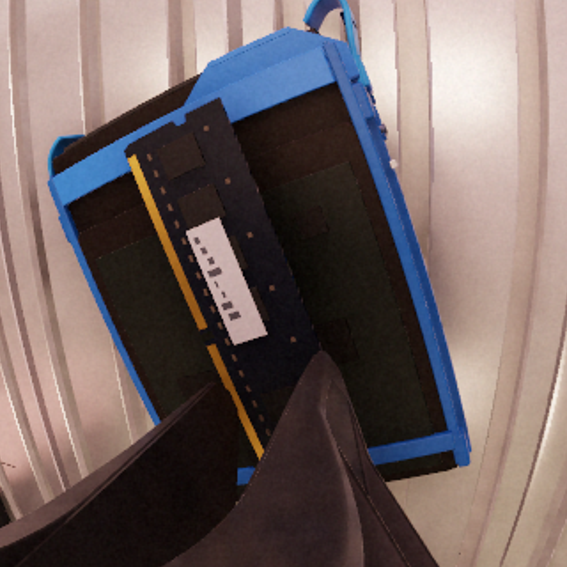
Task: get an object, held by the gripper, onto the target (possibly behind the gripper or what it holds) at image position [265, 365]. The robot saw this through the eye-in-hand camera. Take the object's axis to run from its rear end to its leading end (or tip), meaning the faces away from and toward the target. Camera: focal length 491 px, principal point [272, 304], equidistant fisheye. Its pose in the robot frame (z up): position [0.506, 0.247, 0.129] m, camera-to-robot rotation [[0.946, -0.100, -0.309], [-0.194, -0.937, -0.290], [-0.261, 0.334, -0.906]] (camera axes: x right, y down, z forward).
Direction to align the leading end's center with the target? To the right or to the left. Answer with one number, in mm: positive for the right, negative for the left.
-6
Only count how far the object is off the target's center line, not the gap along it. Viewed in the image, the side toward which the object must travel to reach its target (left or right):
Left
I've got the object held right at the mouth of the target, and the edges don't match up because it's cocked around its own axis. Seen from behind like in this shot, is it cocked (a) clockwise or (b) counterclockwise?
b
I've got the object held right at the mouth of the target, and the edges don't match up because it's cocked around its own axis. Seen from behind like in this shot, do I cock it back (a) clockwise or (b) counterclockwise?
a
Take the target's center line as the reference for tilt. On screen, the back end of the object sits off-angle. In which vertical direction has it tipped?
Up
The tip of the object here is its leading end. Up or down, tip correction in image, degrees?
Up 3.2°
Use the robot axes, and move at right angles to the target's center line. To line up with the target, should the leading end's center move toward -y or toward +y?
-y
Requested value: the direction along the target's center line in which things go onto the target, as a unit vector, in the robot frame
[0.00, 0.00, -1.00]
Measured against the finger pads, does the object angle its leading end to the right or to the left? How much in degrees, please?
Can't tell exactly from this view: somewhere between 6.0° left and 26.0° right. I'd look again from closer, or from another side.
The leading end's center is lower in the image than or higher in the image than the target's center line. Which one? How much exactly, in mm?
14 mm higher
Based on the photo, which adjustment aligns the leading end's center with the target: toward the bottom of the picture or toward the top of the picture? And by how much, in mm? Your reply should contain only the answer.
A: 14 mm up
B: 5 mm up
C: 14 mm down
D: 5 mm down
C
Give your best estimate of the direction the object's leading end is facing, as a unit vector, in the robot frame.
[-0.04, -0.05, -1.00]
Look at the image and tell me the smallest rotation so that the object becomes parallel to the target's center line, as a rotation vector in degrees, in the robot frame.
[3, -2, 0]
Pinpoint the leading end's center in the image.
[267, 353]
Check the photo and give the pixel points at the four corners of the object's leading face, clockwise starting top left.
[127, 147], [221, 98], [391, 525], [303, 541]
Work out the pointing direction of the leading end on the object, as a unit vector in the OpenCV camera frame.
[0.23, -0.28, 0.93]
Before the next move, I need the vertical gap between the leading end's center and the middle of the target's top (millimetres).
19
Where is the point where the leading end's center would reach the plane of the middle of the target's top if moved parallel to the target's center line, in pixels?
[284, 327]
